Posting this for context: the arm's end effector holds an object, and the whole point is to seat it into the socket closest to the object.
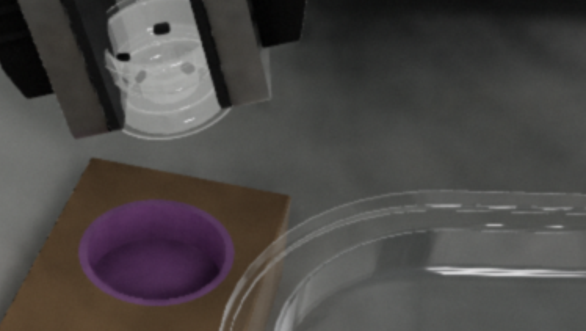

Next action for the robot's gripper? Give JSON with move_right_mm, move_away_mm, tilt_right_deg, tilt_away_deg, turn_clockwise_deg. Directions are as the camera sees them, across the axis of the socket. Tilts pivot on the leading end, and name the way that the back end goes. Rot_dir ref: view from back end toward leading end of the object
{"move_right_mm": -2.2, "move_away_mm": -3.1, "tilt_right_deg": 11, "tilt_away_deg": 3, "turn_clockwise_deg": 0}
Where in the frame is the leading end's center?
[173, 97]
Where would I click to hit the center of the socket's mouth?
[156, 250]
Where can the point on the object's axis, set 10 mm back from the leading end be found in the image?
[160, 38]
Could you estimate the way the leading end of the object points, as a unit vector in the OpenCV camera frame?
[0.20, 0.67, 0.71]
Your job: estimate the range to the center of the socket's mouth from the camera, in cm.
17.3 cm
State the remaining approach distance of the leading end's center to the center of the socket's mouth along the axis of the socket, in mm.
26 mm
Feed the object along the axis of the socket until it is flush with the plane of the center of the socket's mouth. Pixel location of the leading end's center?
[170, 236]
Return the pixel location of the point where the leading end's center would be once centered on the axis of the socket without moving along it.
[157, 110]
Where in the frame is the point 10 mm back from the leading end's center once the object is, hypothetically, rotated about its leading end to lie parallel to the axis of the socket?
[174, 35]
